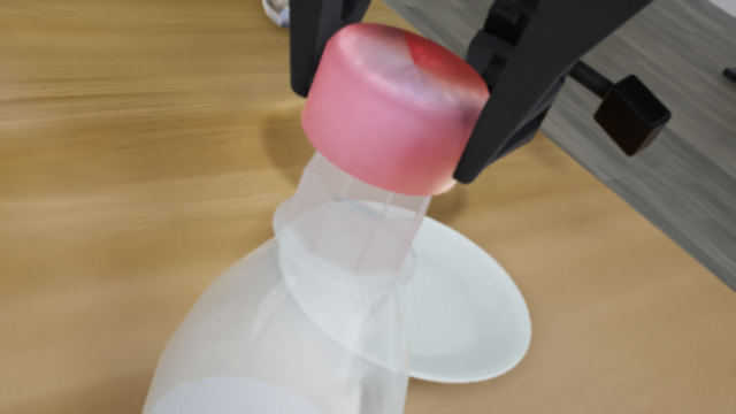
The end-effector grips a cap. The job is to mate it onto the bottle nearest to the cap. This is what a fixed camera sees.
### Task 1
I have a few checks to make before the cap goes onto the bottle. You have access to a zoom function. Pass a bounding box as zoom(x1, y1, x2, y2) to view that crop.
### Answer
zoom(230, 0, 520, 290)
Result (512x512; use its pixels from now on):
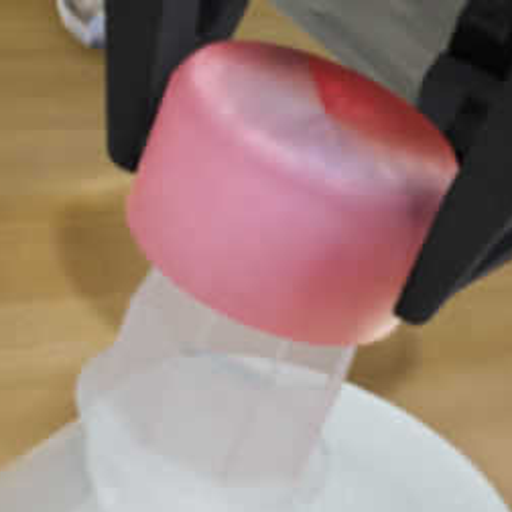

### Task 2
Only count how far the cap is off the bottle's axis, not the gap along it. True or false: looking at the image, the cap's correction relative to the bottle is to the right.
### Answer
True

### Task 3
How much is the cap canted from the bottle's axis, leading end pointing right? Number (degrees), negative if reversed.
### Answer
-1

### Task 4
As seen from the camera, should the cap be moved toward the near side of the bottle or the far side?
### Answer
far

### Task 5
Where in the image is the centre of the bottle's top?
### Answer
(245, 322)

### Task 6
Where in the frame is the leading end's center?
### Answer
(267, 251)

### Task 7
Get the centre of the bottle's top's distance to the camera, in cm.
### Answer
17.4 cm

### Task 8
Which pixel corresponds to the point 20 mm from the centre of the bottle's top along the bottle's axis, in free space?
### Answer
(309, 172)

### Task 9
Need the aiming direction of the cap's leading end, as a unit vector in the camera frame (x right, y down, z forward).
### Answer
[-0.35, 0.78, 0.52]

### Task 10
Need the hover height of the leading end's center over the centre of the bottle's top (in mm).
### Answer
11.7

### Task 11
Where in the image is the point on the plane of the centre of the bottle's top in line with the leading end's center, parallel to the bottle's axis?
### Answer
(230, 338)
